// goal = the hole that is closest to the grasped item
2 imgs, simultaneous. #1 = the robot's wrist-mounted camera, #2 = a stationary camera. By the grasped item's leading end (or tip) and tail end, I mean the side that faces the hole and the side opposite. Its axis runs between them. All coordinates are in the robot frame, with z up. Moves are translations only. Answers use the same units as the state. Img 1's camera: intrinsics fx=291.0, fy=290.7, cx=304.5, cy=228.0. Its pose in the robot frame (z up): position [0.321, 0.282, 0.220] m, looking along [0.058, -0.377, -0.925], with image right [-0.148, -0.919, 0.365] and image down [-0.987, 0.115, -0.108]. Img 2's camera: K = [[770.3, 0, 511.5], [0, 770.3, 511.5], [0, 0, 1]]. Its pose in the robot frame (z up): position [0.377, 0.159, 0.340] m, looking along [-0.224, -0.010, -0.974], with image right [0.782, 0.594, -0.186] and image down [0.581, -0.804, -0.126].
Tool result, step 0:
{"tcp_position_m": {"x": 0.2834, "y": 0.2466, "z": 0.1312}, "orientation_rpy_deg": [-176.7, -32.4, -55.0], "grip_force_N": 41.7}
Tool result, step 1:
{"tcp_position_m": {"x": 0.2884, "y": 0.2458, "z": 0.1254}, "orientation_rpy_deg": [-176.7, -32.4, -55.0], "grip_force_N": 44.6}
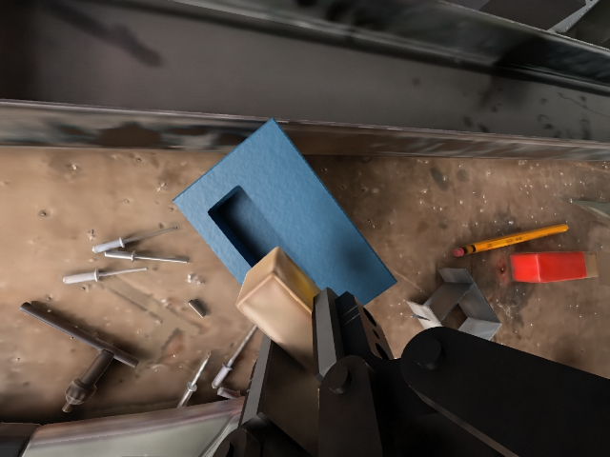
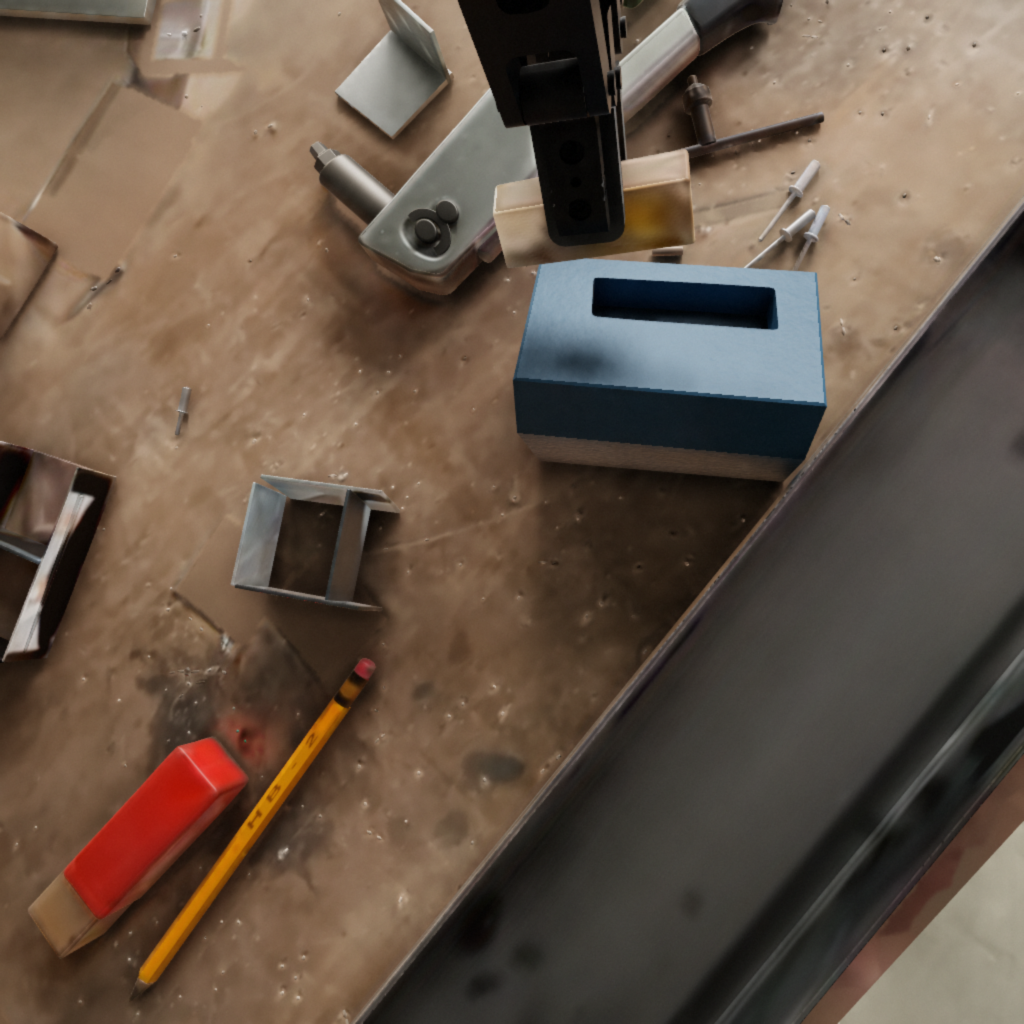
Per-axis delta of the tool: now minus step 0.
{"x": 0.0050, "y": -0.0008, "z": -0.0058}

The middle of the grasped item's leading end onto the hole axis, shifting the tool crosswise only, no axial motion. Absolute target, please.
{"x": 0.3098, "y": 0.2664, "z": 0.1200}

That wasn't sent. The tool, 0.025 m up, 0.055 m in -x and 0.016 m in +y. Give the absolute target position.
{"x": 0.2334, "y": 0.2618, "z": 0.1504}

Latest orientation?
[-176.7, -32.4, -55.0]
